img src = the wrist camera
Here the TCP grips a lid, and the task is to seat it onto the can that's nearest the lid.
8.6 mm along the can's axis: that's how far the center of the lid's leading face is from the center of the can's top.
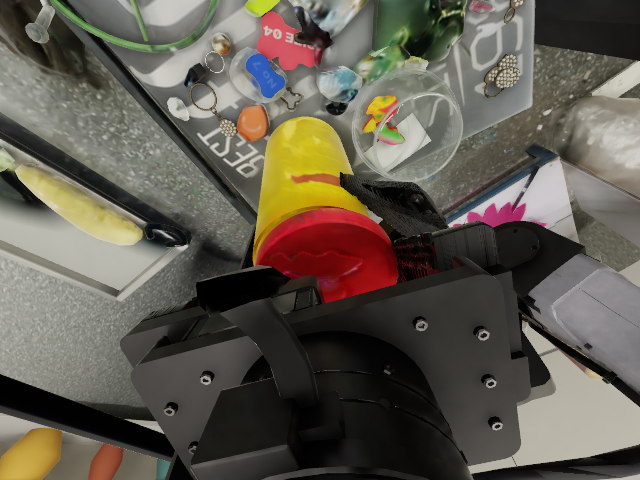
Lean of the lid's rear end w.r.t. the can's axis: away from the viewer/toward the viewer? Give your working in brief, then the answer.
Leading end at (325, 269)
10 mm back along its center line: (327, 279)
If it were straight, that would be at (327, 281)
The difference has a component of 1.0 px toward the viewer
At about 1.08 px/mm, that's 1.0 / 1.08 = 0.9 mm
Its rear end leans asin(0.9 / 10) = 5° that way, so its leading end points away from the viewer
So: Toward
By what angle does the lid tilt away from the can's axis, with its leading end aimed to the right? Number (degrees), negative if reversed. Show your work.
Leading end at (325, 269)
10 mm back along its center line: (327, 279)
If it were straight, that would be at (327, 281)
The difference has a component of 0.1 px to the left
At about 1.65 px/mm, that's 0.1 / 1.65 = 0.1 mm
Its rear end leans asin(0.1 / 10) = 1° that way, so its leading end points to the right
So: 1
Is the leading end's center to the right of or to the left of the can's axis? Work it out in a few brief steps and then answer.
Leading end at (325, 269), can at (317, 258)
Gap along the axis ≈ 8.6 mm
Pushed straight on, it lands at (324, 259)
Its miss has a component of 6.6 px to the right
Scale that way ≈ 1.52 px/mm
Offset = 6.6 / 1.52 = 4.3 mm
So: Right
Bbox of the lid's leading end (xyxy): [255, 208, 393, 314]
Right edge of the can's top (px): (380, 249)
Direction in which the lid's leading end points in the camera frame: [-0.09, -0.57, 0.81]
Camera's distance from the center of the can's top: 18.0 cm
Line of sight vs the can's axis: 45 deg
